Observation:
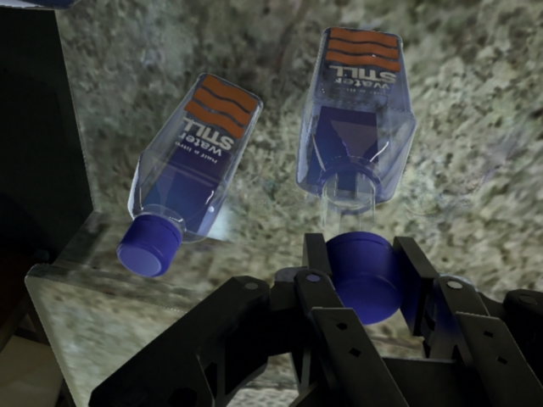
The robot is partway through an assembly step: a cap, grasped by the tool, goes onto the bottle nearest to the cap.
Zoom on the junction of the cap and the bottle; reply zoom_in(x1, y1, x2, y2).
zoom_in(270, 160, 460, 350)
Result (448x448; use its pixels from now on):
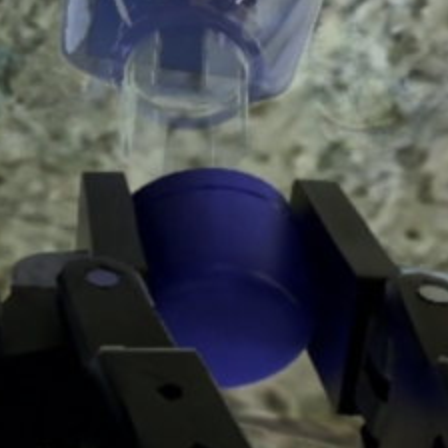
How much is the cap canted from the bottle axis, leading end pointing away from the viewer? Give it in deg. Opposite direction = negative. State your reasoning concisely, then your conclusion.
Leading end at [201, 234]
20 mm back along its center line: [215, 327]
If it were straight, that would be at [198, 327]
The difference has a component of 0.5 px toward the viewer
At about 3.93 px/mm, that's 0.5 / 3.93 = 0.1 mm
Its rear end leans asin(0.1 / 20) = 0° that way
Answer: 0
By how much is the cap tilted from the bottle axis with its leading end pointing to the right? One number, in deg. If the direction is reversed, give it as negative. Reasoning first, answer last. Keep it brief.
Leading end at [201, 234]
20 mm back along its center line: [215, 327]
If it were straight, that would be at [198, 327]
The difference has a component of 17.0 px to the right
At about 6.46 px/mm, that's 17.0 / 6.46 = 2.6 mm
Its rear end leans asin(2.6 / 20) = 7° that way, so its leading end points to the left
Answer: -7
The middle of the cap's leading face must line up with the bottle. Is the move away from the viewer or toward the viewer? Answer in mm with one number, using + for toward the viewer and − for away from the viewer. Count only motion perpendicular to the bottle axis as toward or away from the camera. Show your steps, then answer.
Leading end at [201, 234], bottle at [183, 138]
Gap along the axis ≈ 25.1 mm
Pushed straight on, it lands at [204, 138]
Its miss has a component of 1.5 px toward the viewer
Scale that way ≈ 3.84 px/mm
Offset = 1.5 / 3.84 = 0.4 mm
Answer: -0.4
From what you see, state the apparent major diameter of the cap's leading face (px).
184 px
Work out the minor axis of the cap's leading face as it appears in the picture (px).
124 px
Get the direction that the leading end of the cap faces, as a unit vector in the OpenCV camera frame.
[0.05, -0.63, 0.77]
